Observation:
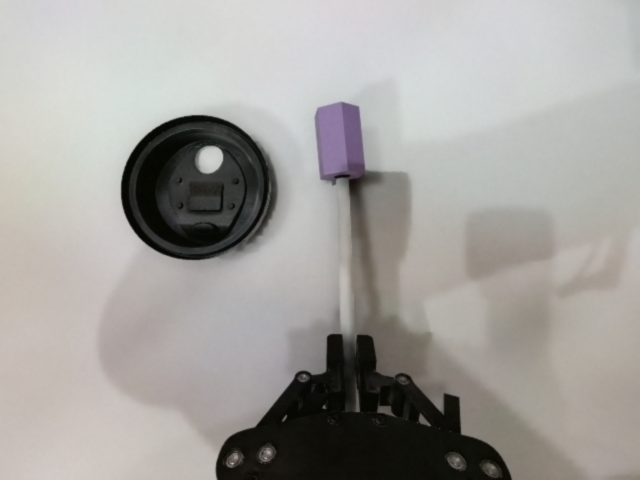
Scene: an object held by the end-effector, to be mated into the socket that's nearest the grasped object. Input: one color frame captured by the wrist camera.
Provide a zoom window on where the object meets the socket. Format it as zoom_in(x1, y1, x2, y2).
zoom_in(290, 140, 390, 240)
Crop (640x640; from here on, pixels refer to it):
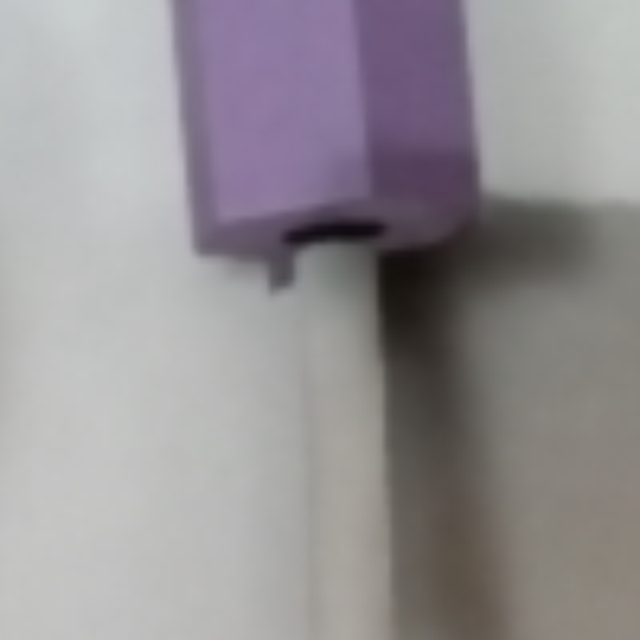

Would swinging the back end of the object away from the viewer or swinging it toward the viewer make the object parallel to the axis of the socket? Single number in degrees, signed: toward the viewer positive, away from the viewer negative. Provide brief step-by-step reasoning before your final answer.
If it were straight, the object would be seen about 79° from end-on
It's seen about 63° from end-on
Its back end leans 79 - 63 = 16° toward the viewer, so its leading end points away from the viewer
So: -16

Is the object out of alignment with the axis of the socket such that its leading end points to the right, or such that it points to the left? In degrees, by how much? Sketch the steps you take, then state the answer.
Leading end at (335, 259)
30 mm back along its center line: (343, 558)
If it were straight, that would be at (365, 574)
The difference has a component of 20.2 px to the left
At about 10.83 px/mm, that's 20.2 / 10.83 = 1.9 mm
Its back end leans asin(1.9 / 30) = 4° that way, so its leading end points to the right
So: right, 4°
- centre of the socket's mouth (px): (334, 232)
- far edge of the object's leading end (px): (336, 277)
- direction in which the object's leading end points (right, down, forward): [0.00, -0.96, 0.29]
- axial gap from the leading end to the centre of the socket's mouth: 1.0 mm
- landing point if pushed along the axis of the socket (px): (334, 248)
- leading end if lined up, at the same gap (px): (335, 243)
